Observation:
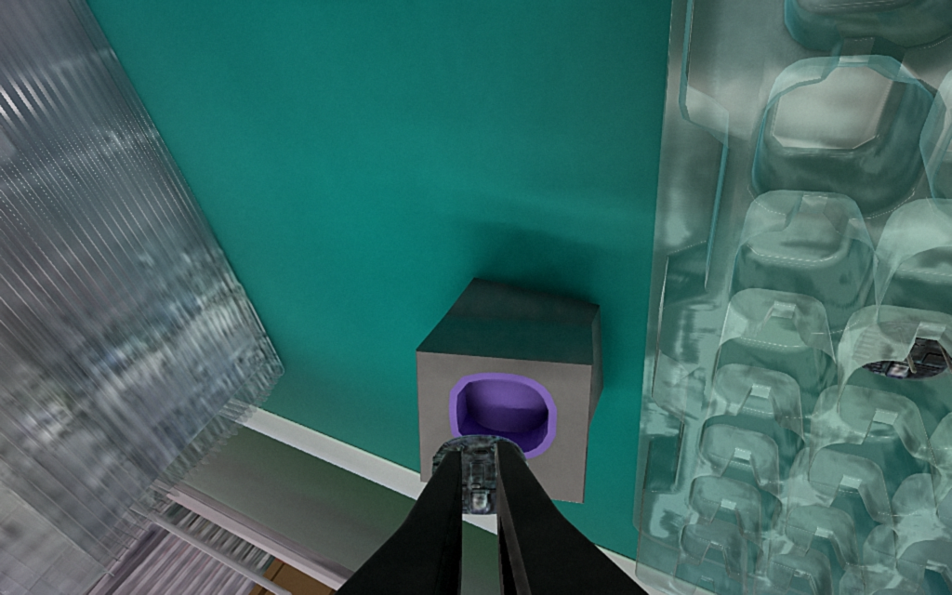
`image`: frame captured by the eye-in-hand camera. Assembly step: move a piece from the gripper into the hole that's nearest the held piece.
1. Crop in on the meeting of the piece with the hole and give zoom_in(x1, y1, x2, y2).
zoom_in(400, 310, 670, 580)
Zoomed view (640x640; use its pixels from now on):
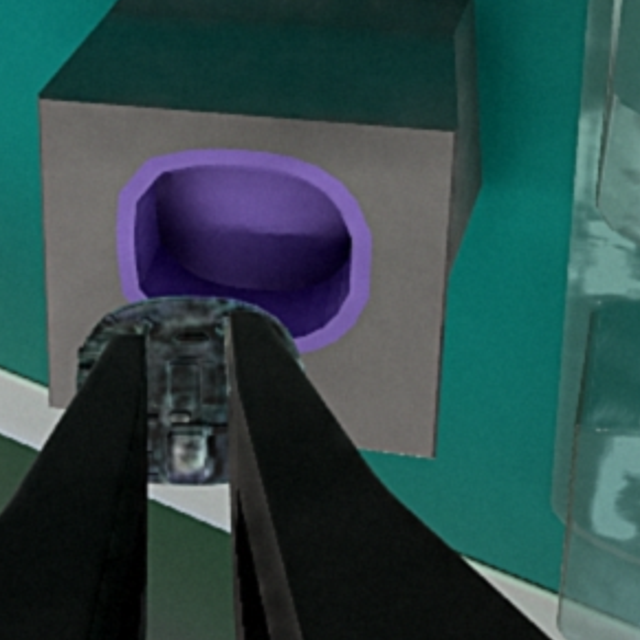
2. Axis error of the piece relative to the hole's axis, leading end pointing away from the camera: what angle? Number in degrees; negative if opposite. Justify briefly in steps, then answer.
Leading end at (188, 390)
20 mm back along its center line: (189, 497)
If it were straight, that would be at (144, 524)
The difference has a component of 35.8 px towards the camera
At about 9.0 px/mm, that's 35.8 / 9.0 = 4.0 mm
Its back end leans asin(4.0 / 20) = 12° that way, so its leading end points away from the camera
Answer: 12
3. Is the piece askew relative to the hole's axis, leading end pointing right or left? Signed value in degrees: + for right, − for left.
-9
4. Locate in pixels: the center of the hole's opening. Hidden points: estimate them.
(239, 254)
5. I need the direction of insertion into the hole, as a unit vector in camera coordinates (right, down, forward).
[0.20, -0.27, 0.94]
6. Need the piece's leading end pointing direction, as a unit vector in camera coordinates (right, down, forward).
[0.00, -0.13, 0.99]
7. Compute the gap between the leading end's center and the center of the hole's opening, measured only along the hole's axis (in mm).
29.3 mm
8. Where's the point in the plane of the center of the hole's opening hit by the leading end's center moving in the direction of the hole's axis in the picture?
(232, 253)
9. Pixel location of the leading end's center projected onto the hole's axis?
(195, 392)
